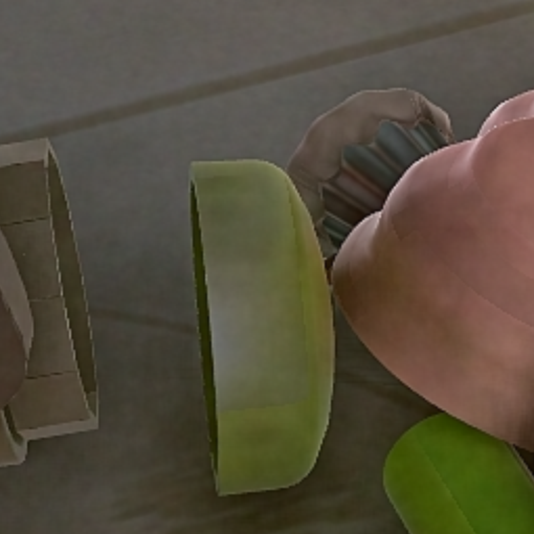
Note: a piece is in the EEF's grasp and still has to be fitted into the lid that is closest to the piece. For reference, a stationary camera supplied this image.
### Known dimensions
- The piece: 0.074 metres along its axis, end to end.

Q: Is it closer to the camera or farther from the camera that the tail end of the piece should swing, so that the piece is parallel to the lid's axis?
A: closer
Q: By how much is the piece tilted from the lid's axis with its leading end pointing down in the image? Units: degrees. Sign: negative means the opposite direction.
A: -5
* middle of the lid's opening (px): [204, 328]
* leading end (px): [72, 283]
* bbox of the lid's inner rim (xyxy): [191, 181, 218, 477]
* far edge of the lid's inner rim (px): [198, 327]
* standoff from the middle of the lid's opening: 16.4 mm
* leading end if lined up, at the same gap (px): [77, 338]
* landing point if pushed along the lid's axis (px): [202, 272]
